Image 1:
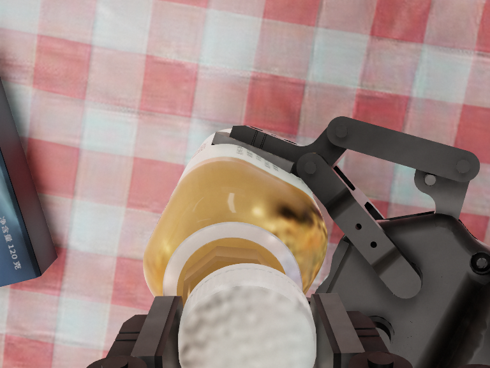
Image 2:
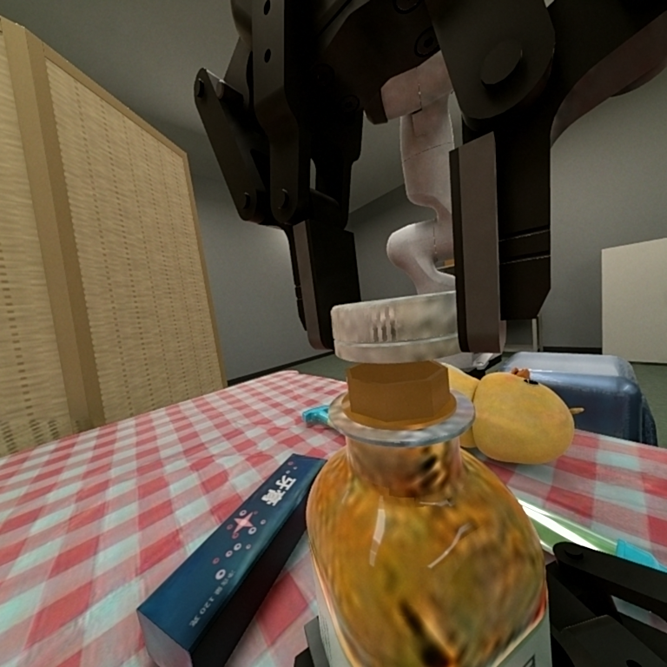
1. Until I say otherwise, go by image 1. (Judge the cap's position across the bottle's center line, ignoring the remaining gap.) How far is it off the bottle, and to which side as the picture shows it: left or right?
4.4 mm to the right
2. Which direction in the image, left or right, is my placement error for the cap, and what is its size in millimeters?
Right, 4.4 mm
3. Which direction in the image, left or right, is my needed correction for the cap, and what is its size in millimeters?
Left, 4.4 mm
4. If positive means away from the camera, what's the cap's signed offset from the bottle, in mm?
+2.8 mm
